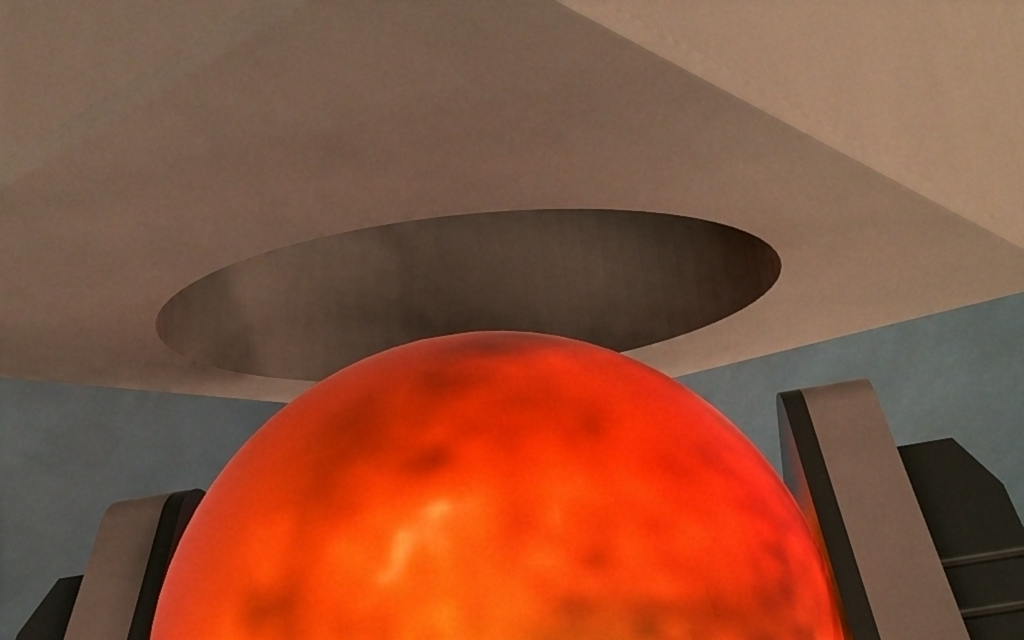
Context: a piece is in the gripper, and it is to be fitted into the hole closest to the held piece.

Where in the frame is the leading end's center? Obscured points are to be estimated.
[447, 335]
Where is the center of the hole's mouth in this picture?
[473, 315]
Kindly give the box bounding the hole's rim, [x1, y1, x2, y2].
[155, 208, 781, 382]
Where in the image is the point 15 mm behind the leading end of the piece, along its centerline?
[479, 544]
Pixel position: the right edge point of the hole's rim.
[773, 285]
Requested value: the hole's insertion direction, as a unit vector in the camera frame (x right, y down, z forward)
[-0.11, -0.96, 0.24]
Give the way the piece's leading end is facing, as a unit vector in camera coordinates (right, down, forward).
[-0.15, -0.99, 0.02]
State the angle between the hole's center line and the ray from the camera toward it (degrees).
75
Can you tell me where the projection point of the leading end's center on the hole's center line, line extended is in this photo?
[478, 372]
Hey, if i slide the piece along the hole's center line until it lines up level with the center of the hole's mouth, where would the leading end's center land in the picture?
[441, 270]
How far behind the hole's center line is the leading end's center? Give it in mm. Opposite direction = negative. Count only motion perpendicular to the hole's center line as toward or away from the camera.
-13.9
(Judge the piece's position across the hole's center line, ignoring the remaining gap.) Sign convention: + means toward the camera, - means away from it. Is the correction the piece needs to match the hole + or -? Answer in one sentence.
The correction is -.
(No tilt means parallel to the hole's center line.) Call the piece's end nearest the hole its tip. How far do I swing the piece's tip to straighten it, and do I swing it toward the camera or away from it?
13°, away from the camera
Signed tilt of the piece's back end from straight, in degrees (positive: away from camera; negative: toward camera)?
+13°
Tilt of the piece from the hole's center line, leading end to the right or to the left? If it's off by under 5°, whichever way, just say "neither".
neither
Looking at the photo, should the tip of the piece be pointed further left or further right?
It should be pointed further right.
